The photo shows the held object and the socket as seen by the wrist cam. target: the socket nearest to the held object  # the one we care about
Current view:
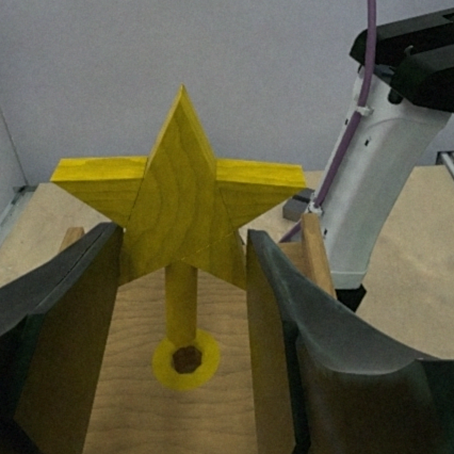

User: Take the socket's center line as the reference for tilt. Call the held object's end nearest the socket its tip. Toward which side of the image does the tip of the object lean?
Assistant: Left
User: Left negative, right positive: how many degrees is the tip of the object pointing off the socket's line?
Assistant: -7°
